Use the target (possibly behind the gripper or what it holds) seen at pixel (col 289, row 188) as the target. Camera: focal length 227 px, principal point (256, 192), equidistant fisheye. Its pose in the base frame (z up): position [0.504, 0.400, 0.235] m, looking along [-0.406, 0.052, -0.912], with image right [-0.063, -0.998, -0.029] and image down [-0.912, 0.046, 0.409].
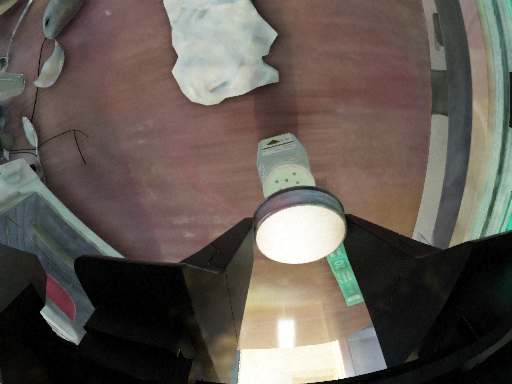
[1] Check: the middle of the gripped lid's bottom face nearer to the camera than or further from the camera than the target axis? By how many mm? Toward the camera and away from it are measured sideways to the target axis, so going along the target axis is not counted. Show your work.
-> Leading end at (298, 221), target at (289, 188)
Gap along the axis ≈ 59.0 mm
Pushed straight on, it lands at (287, 178)
Its miss has a component of 10.7 px nearer to the camera
Scale that way ≈ 1.28 px/mm
Offset = 10.7 / 1.28 = 8.4 mm
So: Nearer, 8.4 mm

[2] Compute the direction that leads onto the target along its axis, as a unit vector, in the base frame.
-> [0.00, 0.00, -1.00]

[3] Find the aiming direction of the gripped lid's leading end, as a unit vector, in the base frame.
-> [0.25, -0.03, -0.97]

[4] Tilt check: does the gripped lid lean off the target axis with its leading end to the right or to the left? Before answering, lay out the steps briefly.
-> Leading end at (298, 221)
10 mm back along its center line: (301, 237)
If it were straight, that would be at (301, 233)
The difference has a component of 1.9 px to the left
At about 2.23 px/mm, that's 1.9 / 2.23 = 0.9 mm
Its tail end leans asin(0.9 / 10) = 5° that way, so its leading end points to the right
So: Right

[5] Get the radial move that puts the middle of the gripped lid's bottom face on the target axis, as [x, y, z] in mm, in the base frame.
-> [-8.2, -1.9, 0.0]

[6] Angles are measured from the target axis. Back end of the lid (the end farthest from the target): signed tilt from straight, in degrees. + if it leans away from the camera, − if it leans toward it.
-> 14°
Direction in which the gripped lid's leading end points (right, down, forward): [0.04, -0.63, 0.78]
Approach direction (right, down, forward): [0.03, -0.41, 0.91]
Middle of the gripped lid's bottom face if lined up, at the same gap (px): (302, 235)
